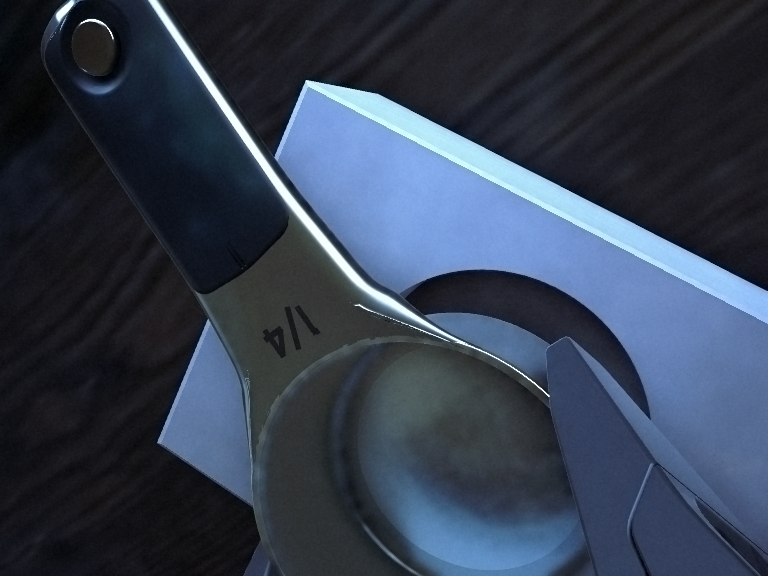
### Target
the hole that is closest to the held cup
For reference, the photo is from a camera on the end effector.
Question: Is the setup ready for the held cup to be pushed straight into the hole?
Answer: Not yet. Swing the held cup's tail end 3° right and 3° up in the image, pivoting on its leading end. Shift the held cup 2.2 mm right and 4.9 mm up in the image. Then guide it straight in.
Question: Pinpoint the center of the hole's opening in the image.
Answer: (485, 426)
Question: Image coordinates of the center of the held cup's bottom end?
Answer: (468, 456)
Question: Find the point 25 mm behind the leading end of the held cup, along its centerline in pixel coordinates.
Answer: (420, 520)
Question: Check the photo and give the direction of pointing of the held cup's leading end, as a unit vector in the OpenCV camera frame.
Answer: [0.39, -0.21, 0.90]
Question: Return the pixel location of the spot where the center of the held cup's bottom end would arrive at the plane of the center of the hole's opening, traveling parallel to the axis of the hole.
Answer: (472, 451)
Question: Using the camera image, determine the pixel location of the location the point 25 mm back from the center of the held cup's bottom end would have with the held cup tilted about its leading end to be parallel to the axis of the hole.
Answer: (428, 512)
